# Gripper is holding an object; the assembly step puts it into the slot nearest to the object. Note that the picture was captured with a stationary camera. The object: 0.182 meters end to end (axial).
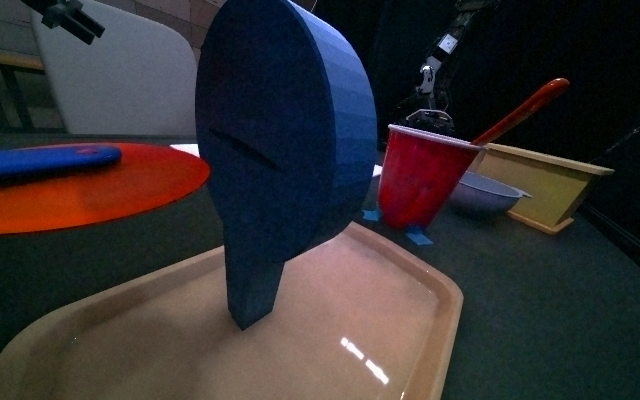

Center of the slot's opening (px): (239, 146)
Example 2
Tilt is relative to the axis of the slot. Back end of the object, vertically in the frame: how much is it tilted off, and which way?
3.1°, down
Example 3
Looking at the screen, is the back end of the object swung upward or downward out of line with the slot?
downward
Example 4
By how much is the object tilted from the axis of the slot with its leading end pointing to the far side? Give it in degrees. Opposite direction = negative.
-1.7
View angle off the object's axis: 73.2°
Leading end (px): (203, 161)
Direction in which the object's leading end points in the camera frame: [0.70, -0.24, 0.68]
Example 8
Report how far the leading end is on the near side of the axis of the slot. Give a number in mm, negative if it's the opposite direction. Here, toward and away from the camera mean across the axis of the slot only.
-17.0
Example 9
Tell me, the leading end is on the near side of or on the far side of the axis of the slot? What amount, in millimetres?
Far side, 17.0 mm
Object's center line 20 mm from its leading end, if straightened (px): (137, 165)
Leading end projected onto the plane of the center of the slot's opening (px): (221, 160)
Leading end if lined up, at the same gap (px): (220, 147)
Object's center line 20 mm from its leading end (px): (138, 168)
